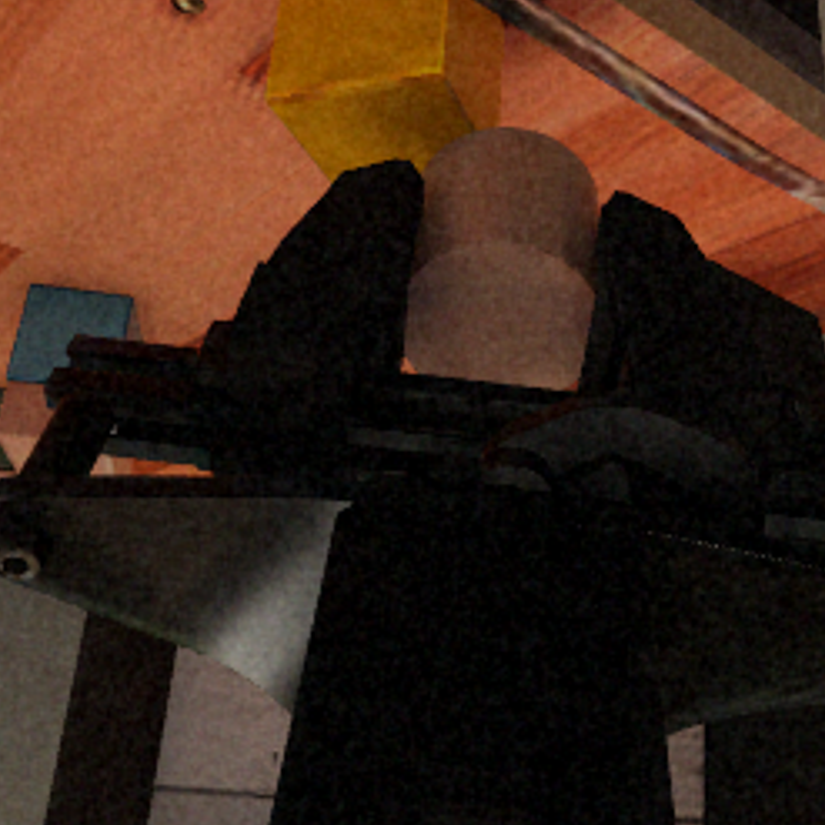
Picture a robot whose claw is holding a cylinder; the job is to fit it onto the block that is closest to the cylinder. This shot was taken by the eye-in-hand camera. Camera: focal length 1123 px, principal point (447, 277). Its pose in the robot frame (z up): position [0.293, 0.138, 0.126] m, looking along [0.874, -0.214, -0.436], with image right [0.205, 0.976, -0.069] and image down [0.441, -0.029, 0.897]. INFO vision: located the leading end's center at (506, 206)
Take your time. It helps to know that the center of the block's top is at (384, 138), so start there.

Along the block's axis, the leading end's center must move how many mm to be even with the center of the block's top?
8.8 mm
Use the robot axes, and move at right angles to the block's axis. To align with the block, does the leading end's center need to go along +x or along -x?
-x
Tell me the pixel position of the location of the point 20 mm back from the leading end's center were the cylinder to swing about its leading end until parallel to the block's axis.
(500, 323)
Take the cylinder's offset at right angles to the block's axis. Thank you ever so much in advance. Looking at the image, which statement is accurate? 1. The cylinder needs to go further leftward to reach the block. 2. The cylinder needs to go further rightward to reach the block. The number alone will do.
1
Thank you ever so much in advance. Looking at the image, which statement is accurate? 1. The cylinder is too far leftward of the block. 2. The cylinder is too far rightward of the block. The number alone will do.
2
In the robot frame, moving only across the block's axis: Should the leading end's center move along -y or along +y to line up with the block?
-y
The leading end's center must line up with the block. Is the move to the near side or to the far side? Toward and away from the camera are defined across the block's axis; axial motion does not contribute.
Near side
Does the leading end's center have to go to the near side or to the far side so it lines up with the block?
Near side
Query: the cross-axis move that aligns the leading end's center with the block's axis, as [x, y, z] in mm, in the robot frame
[-7.7, -18.6, 0.0]
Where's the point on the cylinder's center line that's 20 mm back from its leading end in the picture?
(501, 283)
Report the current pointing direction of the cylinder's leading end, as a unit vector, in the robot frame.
[0.45, -0.08, -0.89]
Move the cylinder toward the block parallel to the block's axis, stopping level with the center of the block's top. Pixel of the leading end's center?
(508, 158)
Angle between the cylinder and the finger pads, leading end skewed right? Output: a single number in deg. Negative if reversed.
0
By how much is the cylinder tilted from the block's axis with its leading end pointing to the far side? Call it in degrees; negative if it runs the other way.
27
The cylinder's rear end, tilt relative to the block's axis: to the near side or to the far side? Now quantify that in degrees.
27 degrees to the near side
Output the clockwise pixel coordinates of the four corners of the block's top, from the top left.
(261, 101), (443, 73), (499, 173), (335, 192)
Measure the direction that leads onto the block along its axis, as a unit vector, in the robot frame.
[0.00, 0.00, -1.00]
